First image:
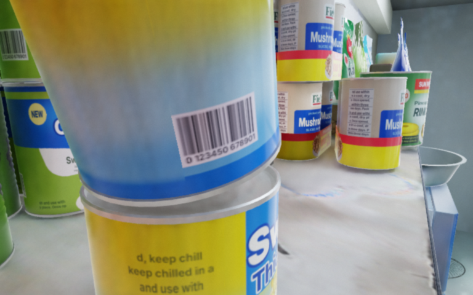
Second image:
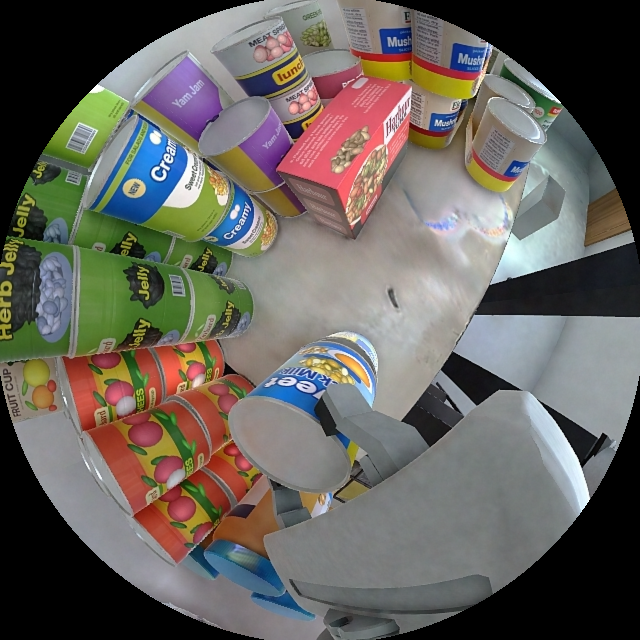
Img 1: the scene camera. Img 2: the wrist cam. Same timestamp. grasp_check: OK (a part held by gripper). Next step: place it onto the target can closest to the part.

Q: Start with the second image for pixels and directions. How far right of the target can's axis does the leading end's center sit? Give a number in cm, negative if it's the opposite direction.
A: 0.01

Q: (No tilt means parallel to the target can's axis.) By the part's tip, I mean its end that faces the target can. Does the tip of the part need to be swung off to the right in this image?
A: No.

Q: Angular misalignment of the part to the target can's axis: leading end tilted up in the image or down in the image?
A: Up

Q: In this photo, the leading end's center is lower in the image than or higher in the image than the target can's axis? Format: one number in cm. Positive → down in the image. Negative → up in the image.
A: 0.00
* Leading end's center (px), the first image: (183, 145)
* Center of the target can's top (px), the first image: (185, 175)
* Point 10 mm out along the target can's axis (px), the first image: (183, 150)
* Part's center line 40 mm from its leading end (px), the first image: (160, 37)
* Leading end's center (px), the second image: (330, 384)
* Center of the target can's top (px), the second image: (333, 380)
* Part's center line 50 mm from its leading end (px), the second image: (304, 423)
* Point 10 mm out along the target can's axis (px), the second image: (330, 383)
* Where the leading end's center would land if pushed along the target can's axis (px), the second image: (333, 380)
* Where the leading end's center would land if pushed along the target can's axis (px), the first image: (185, 174)

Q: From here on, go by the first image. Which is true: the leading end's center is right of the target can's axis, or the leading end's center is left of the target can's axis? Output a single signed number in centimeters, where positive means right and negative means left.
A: 0.01

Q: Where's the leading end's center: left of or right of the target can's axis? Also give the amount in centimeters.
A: Right, 0.01 cm

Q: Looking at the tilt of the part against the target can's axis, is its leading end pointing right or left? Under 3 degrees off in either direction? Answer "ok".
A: Right
